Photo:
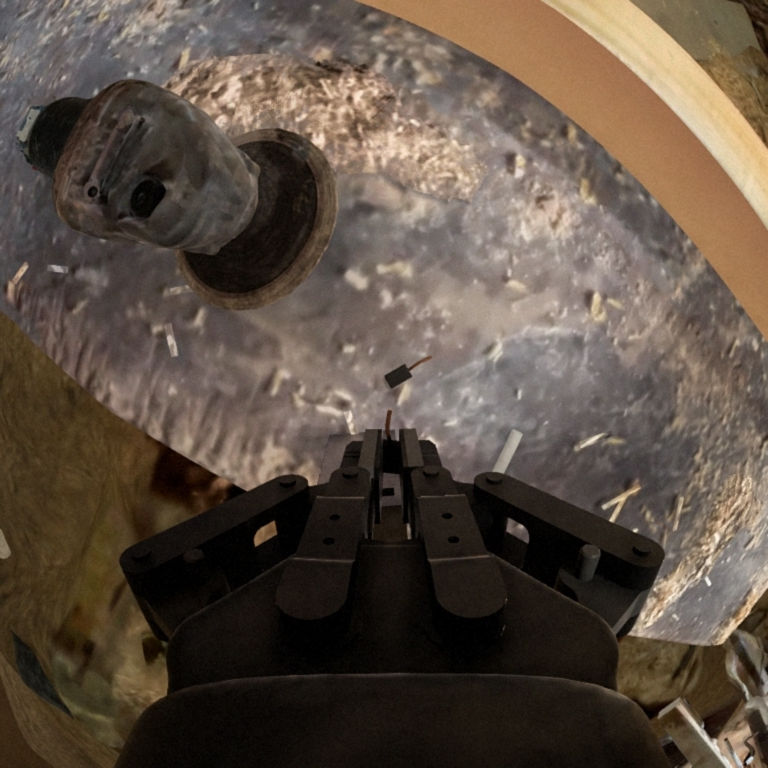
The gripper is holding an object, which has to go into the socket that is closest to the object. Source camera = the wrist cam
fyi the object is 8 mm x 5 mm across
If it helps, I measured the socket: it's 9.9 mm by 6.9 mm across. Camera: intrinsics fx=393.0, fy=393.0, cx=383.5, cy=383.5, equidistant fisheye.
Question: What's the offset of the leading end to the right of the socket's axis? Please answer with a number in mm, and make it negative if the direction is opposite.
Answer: 4.3
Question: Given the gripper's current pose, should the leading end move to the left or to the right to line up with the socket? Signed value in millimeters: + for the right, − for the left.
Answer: -4.3
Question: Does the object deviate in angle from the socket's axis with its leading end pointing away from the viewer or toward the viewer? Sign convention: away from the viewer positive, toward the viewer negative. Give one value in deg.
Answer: 8
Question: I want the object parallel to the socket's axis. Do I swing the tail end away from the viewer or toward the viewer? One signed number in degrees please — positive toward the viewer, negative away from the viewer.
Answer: -8
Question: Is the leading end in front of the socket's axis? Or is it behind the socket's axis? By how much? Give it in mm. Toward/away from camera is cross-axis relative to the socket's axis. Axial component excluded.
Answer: in front, 0.2 mm
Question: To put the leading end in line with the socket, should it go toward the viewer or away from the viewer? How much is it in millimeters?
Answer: away, 0.2 mm
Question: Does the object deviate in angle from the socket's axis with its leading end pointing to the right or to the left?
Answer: left
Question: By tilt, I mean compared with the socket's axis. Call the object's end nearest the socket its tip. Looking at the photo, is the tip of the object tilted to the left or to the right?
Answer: To the left.
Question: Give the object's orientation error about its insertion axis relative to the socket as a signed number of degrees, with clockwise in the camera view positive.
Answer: 15°
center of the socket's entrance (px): [383, 492]
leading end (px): [391, 470]
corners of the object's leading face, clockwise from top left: [383, 465], [401, 467], [399, 474], [380, 472]
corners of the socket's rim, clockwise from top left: [371, 489], [393, 487], [394, 495], [371, 497]
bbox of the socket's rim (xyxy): [371, 487, 394, 497]
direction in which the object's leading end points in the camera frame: [0.02, 0.91, 0.41]
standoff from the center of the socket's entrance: 10.8 mm
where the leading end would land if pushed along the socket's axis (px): [392, 491]
